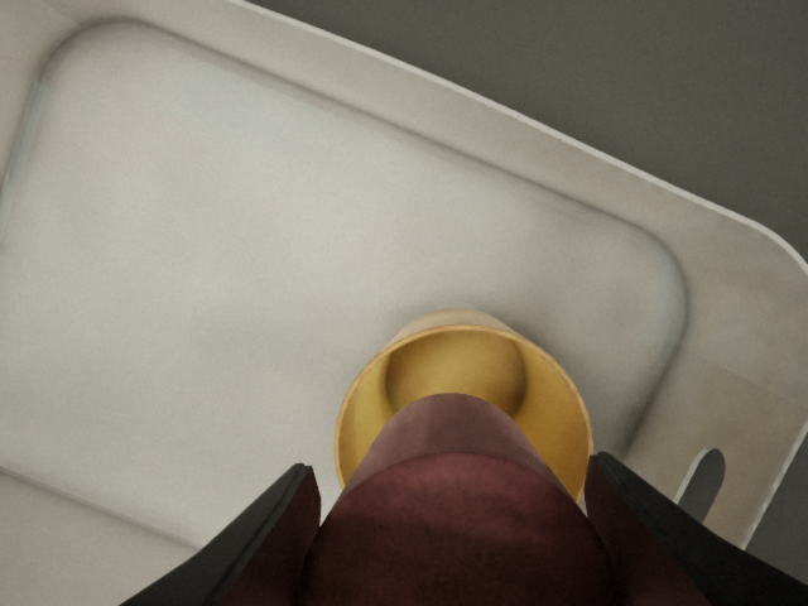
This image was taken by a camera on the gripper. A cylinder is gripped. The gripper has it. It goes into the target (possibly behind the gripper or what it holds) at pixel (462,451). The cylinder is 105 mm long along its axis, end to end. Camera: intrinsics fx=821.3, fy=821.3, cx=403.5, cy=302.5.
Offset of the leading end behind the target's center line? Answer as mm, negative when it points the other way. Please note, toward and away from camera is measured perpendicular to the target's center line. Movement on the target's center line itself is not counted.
-3.8
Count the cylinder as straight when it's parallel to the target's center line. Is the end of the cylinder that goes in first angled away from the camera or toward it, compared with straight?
away
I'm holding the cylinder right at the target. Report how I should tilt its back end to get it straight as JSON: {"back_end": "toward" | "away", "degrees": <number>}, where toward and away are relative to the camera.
{"back_end": "away", "degrees": 12.5}
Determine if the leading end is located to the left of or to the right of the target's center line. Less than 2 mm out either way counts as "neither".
left
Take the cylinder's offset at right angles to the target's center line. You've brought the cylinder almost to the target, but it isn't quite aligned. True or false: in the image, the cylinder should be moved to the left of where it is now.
False
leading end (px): (450, 477)
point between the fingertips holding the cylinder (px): (443, 475)
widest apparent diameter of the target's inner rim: 249 px
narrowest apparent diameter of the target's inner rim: 234 px
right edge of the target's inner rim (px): (587, 442)
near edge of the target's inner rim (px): (453, 330)
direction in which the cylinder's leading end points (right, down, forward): [0.05, 0.03, 1.00]
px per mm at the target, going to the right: 3.4
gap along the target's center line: 27.4 mm
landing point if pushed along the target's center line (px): (448, 440)
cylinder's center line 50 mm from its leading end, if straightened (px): (456, 574)
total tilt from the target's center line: 12.5°
